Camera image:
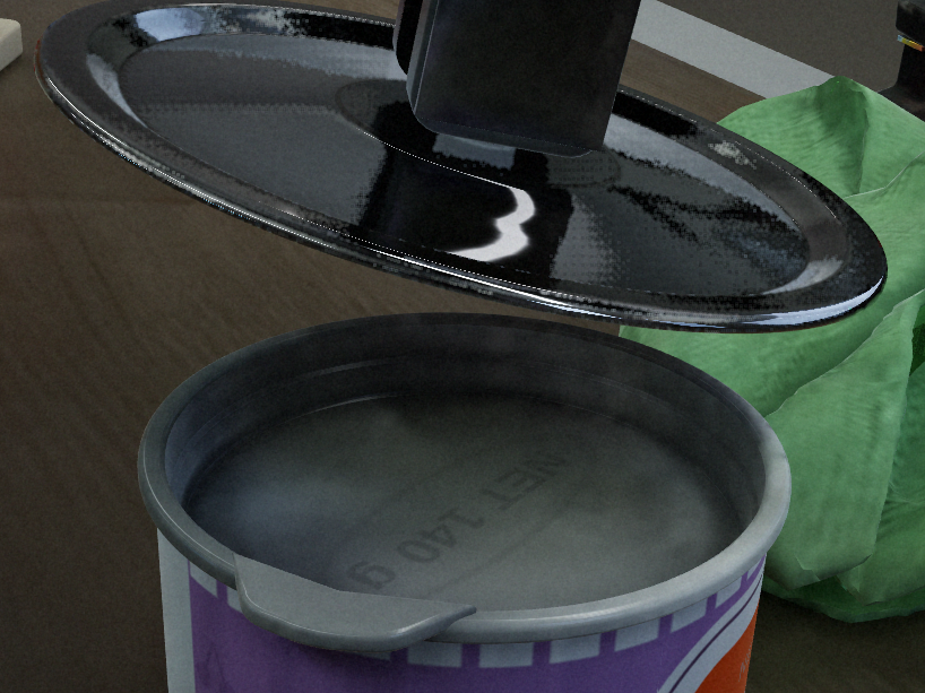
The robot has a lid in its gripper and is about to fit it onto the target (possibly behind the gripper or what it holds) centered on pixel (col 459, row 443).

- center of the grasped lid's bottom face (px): (474, 153)
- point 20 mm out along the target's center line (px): (467, 260)
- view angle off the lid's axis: 74 degrees
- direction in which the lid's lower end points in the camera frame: [-0.26, 0.88, 0.40]
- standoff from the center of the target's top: 19.4 mm
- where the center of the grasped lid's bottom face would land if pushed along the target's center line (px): (467, 307)

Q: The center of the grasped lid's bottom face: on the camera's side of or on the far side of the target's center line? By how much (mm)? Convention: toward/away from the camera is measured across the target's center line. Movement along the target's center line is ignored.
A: 34.9 mm to the far side

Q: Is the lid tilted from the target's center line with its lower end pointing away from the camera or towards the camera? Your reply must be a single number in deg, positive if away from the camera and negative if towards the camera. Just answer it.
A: -2

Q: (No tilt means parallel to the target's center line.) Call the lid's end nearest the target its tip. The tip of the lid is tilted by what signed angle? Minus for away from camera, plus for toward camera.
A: +2°

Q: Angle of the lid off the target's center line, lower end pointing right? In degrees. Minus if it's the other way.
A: -12

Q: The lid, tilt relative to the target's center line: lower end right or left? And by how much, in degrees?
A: 12 degrees left
